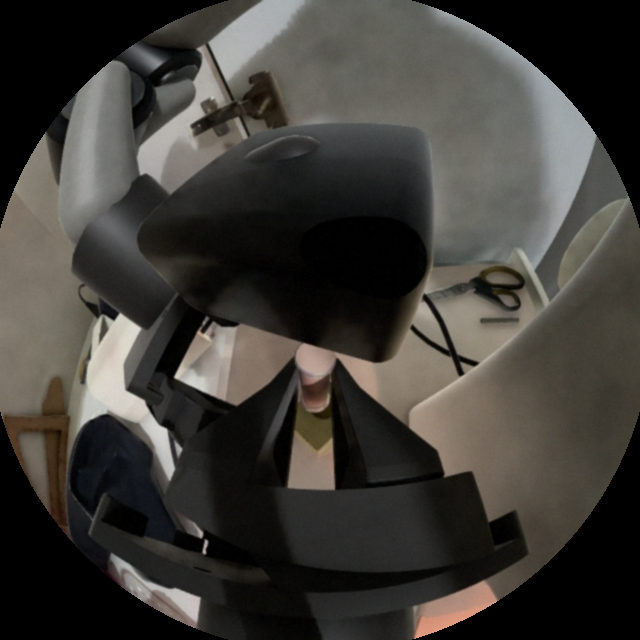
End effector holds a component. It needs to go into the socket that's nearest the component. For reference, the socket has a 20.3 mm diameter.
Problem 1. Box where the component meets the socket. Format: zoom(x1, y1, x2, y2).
zoom(240, 310, 360, 430)
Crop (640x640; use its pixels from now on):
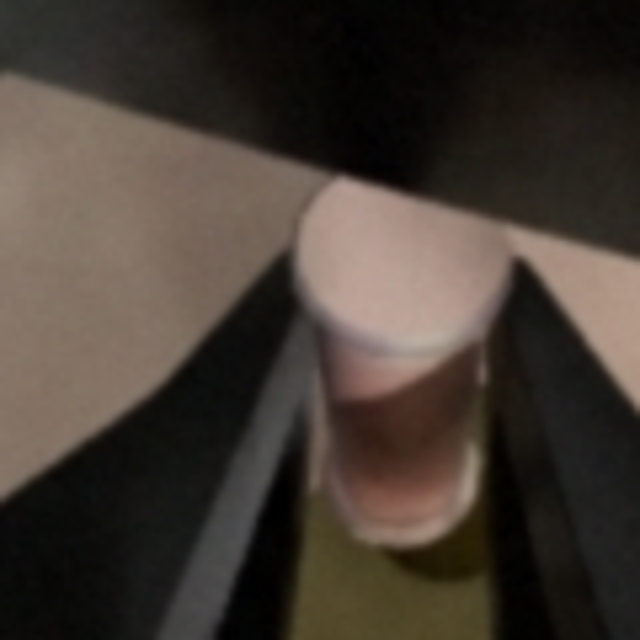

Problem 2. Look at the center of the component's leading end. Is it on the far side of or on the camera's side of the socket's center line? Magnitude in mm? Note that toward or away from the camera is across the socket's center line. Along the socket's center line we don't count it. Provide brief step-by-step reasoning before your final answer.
Leading end at (398, 475), socket at (445, 513)
Gap along the axis ≈ 27.3 mm
Pushed straight in, it lands at (400, 544)
Its miss has a component of 31.5 px towards the camera
Scale that way ≈ 6.72 px/mm
Offset = 31.5 / 6.72 = 4.7 mm
Answer: Camera's side, 4.7 mm
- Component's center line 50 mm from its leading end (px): (402, 261)
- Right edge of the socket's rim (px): (519, 514)
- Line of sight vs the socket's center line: 19°
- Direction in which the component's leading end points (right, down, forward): [-0.02, 0.65, 0.76]
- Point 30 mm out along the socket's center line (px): (451, 432)
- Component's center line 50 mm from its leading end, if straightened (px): (393, 261)
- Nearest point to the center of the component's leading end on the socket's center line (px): (451, 440)
